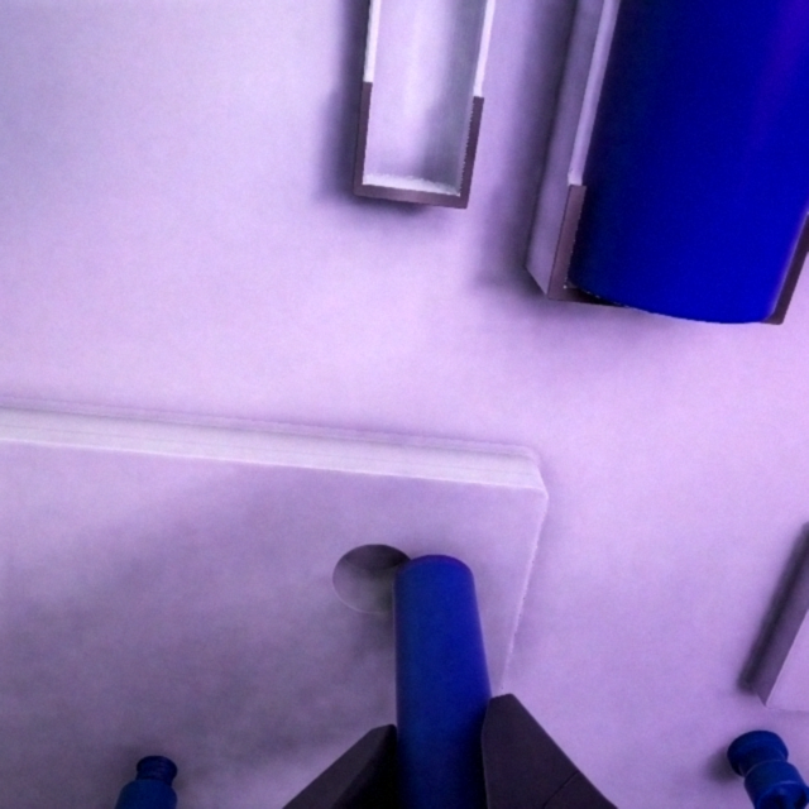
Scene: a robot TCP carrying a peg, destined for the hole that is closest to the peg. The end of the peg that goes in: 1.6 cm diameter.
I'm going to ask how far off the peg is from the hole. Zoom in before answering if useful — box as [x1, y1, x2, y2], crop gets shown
[190, 399, 600, 809]
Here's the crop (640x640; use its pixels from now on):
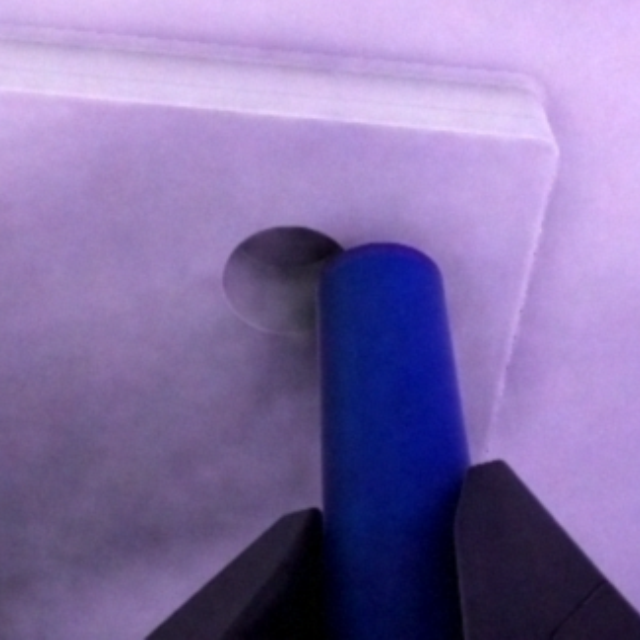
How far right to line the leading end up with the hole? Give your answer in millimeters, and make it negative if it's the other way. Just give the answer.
-11.4
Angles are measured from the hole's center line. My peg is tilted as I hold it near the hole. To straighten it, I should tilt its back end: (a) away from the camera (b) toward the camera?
b
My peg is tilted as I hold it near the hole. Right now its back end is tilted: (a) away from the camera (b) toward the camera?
a
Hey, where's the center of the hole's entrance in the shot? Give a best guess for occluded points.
(288, 281)
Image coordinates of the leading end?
(379, 285)
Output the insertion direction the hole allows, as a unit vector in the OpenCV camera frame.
[-0.03, -0.42, 0.91]
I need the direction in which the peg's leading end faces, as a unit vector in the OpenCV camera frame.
[-0.03, -0.54, 0.84]
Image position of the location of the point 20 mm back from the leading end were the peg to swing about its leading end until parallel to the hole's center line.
(391, 404)
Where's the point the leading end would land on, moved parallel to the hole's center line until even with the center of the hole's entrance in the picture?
(377, 270)
